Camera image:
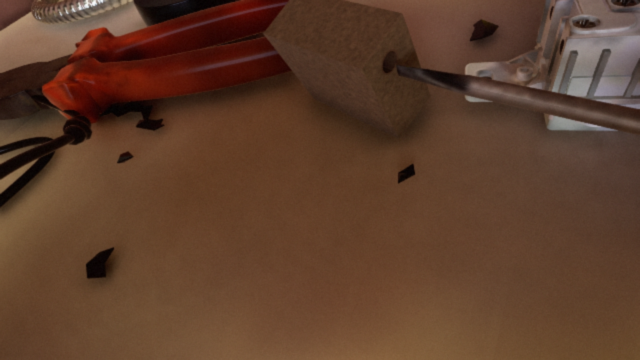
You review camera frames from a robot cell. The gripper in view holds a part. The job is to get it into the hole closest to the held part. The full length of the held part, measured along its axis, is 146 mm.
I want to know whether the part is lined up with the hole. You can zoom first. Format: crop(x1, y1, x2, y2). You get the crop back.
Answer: crop(360, 0, 530, 170)
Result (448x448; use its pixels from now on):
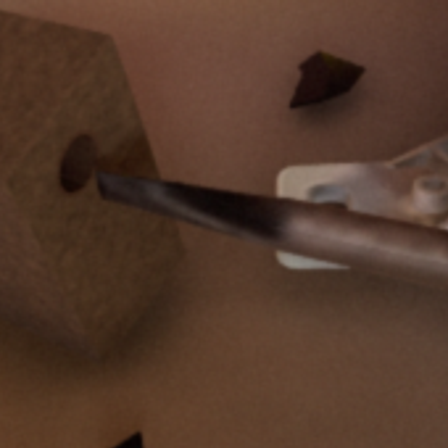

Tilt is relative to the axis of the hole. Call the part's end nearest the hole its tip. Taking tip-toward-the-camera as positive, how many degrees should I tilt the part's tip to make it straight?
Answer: -7.3 degrees

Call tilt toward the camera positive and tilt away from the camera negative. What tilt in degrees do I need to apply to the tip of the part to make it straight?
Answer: -7.3°

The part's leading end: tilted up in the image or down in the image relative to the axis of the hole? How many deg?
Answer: down, 5.5°

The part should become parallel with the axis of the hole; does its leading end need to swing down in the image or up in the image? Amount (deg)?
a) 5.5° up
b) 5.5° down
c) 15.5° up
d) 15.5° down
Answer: a

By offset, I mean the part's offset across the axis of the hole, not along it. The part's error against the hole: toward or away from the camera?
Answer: Away

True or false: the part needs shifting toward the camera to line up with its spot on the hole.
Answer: True

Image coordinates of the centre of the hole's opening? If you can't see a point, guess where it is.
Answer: (78, 163)

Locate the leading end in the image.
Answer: (99, 185)

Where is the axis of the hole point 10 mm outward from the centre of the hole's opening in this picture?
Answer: (160, 190)

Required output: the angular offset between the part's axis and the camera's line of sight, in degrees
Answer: 64.4°

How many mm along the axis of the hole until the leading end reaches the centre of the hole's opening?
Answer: 2 mm

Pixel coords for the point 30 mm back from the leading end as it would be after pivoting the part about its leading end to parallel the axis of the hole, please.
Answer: (381, 280)

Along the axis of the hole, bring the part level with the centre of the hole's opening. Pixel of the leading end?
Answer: (81, 179)
